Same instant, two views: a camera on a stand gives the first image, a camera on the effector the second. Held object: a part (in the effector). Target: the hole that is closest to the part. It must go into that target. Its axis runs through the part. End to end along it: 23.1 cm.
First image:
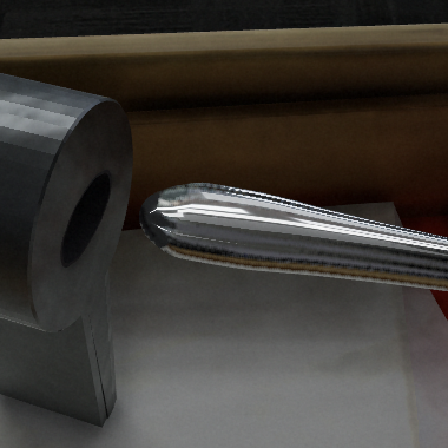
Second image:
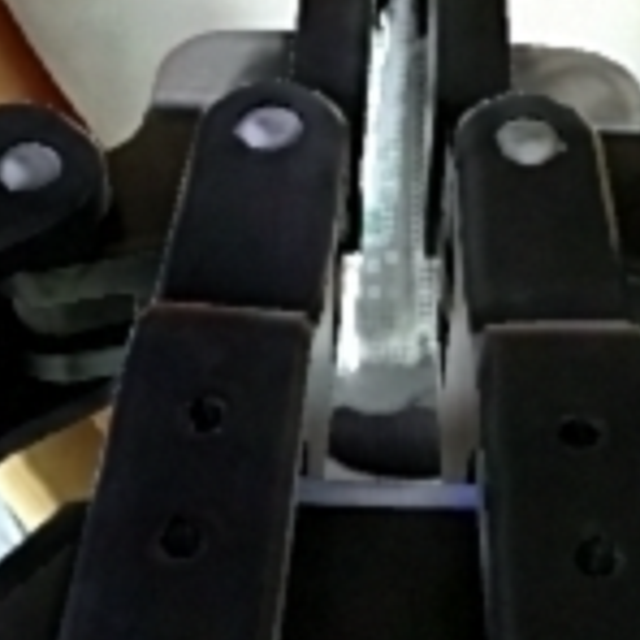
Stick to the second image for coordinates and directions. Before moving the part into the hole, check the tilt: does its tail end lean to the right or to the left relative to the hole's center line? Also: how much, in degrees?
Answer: 0°

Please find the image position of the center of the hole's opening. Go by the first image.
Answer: (87, 217)

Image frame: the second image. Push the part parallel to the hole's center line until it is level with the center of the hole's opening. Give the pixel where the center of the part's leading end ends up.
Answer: (370, 451)

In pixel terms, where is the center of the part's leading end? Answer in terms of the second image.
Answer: (373, 403)

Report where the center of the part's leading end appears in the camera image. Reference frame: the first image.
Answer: (141, 210)

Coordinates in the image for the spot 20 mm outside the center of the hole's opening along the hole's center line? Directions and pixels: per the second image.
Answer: (403, 359)

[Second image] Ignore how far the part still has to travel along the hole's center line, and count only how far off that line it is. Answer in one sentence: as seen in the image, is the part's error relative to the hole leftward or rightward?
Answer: Its error is leftward.

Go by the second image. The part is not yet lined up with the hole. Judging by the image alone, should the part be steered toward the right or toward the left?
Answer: Toward the right

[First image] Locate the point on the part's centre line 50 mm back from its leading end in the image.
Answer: (358, 252)

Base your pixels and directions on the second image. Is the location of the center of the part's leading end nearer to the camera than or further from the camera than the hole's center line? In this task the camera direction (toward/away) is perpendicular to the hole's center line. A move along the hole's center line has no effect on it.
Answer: Nearer

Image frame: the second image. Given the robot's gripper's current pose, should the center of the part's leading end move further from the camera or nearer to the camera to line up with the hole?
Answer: Further

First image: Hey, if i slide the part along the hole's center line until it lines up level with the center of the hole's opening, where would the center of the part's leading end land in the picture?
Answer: (92, 197)

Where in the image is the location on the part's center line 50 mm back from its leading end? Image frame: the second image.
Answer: (388, 180)

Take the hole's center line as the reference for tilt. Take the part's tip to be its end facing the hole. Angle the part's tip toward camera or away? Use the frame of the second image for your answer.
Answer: toward

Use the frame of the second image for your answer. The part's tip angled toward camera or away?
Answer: away

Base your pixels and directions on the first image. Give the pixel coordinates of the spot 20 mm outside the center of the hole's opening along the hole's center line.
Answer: (167, 238)

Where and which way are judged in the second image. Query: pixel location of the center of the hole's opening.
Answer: (395, 440)

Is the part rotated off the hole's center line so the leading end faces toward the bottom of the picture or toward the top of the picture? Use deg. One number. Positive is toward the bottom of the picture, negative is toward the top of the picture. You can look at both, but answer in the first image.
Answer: 3

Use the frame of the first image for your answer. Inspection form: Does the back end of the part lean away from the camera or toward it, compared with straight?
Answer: The back end leans 4° toward the camera.

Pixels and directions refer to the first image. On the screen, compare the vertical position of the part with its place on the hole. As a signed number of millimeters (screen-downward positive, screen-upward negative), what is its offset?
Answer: -5 mm

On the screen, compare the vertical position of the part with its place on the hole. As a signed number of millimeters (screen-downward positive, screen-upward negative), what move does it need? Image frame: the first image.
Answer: +5 mm
